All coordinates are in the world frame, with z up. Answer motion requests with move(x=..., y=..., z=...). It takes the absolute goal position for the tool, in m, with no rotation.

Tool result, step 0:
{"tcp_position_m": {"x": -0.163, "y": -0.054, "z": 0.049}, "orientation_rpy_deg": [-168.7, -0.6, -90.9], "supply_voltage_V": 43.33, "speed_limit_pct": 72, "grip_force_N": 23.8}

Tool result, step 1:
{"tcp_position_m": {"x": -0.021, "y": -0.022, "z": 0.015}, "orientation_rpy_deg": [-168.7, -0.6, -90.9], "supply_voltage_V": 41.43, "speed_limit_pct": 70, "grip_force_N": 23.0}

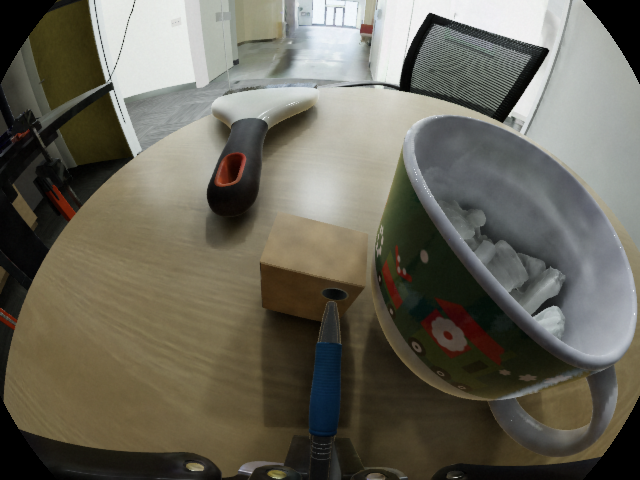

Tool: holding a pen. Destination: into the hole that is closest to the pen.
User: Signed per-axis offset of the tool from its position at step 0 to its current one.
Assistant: {"x": 0.142, "y": 0.032, "z": -0.034}
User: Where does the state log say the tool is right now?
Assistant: {"x": -0.021, "y": -0.022, "z": 0.015}
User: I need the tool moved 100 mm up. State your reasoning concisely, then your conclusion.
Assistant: Now at {"x": -0.021, "y": -0.022, "z": 0.015}
Move by {"x": 0.000, "y": 0.000, "z": 0.100}
x: -0.021 + 0.000 = -0.021
y: -0.022 + 0.000 = -0.022
z: 0.015 + 0.100 = 0.115
Answer: move(x=-0.021, y=-0.022, z=0.115)
